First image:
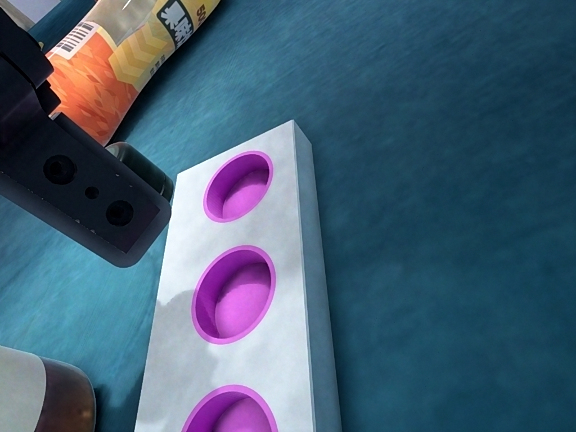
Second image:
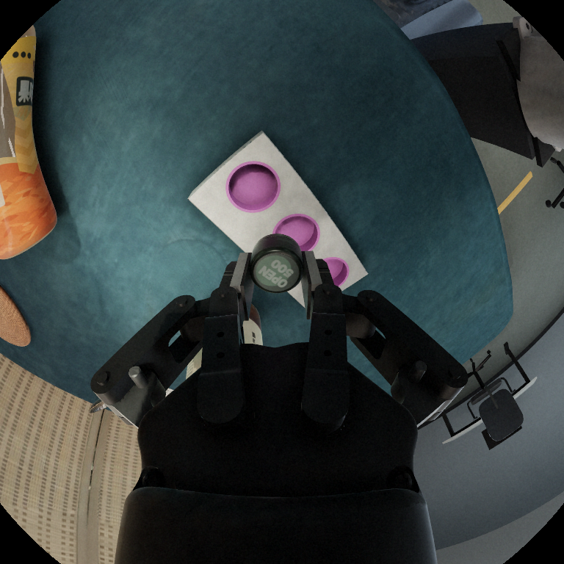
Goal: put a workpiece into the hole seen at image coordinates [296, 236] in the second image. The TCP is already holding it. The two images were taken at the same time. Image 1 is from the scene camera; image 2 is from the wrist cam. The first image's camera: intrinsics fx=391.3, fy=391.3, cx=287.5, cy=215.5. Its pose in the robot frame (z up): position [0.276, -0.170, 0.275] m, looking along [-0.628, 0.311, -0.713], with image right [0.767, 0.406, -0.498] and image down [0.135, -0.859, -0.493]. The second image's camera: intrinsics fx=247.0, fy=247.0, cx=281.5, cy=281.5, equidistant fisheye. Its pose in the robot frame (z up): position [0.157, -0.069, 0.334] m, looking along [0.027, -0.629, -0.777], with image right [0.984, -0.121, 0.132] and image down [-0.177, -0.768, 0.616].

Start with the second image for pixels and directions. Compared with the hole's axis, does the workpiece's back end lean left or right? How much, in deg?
Left, 6°

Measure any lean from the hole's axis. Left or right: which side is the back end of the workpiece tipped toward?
Left

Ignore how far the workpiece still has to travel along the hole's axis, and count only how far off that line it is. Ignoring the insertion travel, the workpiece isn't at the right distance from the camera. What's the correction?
Move it farther from the camera.

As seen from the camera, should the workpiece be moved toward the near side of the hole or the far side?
far

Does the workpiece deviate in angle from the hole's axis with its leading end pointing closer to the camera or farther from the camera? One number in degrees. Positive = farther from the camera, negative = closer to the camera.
5

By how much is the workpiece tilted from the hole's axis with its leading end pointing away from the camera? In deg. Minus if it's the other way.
5

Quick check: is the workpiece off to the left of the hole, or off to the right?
It's off to the left.

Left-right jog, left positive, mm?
-16.2 mm

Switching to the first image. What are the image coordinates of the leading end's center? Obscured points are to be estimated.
(140, 213)

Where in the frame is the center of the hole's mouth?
(231, 291)

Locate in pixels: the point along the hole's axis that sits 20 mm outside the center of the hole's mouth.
(193, 269)

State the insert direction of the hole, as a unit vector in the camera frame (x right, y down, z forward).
[0.50, 0.49, 0.71]

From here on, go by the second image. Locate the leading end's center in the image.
(276, 255)

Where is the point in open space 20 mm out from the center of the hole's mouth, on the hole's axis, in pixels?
(301, 249)

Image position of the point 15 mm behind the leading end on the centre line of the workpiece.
(276, 269)

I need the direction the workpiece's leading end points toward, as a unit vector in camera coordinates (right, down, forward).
[-0.01, -0.58, 0.82]

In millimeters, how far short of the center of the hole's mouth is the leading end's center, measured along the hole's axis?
35.6 mm

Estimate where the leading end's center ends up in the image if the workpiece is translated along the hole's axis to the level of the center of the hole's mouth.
(271, 229)

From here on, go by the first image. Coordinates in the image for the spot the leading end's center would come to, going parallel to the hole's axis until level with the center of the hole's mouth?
(210, 259)
